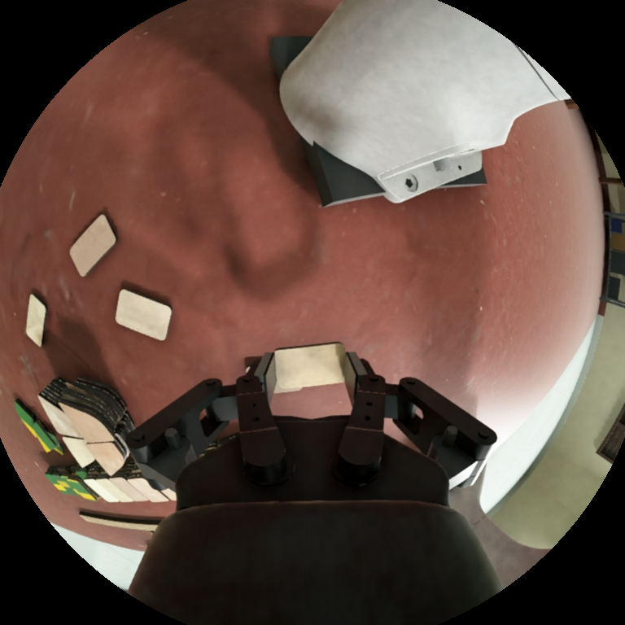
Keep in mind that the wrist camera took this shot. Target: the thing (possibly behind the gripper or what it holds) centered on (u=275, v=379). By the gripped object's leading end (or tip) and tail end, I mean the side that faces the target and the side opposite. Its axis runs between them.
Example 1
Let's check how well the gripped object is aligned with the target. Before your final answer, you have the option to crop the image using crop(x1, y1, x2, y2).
crop(210, 230, 410, 430)
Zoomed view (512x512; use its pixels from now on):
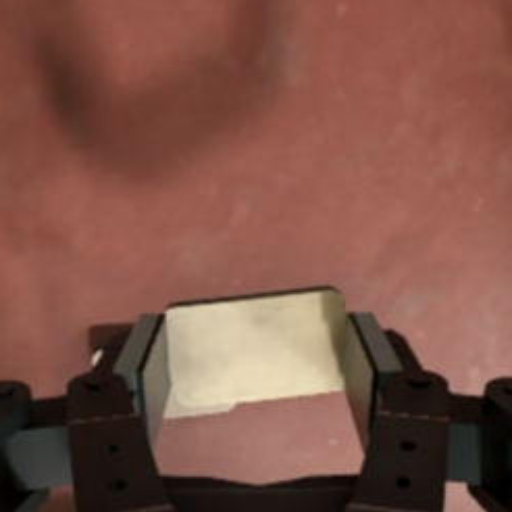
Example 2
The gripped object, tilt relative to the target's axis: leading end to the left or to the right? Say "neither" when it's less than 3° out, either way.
Right
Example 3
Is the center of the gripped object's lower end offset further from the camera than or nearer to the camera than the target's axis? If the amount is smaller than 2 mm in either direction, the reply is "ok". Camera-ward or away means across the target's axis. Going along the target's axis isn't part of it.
Nearer
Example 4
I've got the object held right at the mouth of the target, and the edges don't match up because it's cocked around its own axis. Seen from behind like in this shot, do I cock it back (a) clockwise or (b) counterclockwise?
a
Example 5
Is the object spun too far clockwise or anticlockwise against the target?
anticlockwise
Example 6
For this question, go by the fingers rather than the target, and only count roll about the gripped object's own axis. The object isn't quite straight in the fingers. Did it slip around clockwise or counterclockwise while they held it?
It slipped around counterclockwise, 6 degrees.
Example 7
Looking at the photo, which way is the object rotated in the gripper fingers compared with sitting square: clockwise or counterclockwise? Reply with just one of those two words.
counterclockwise
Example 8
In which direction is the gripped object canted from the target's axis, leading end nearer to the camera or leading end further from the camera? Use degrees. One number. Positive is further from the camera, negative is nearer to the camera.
10
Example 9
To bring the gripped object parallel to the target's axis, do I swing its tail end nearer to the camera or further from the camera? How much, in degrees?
Further, 10°
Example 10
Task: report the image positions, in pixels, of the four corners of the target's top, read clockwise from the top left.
(90, 350), (237, 337), (237, 410), (98, 425)
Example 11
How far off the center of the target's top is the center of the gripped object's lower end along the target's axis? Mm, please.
34 mm
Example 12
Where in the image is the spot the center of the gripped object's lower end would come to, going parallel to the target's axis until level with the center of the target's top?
(228, 296)
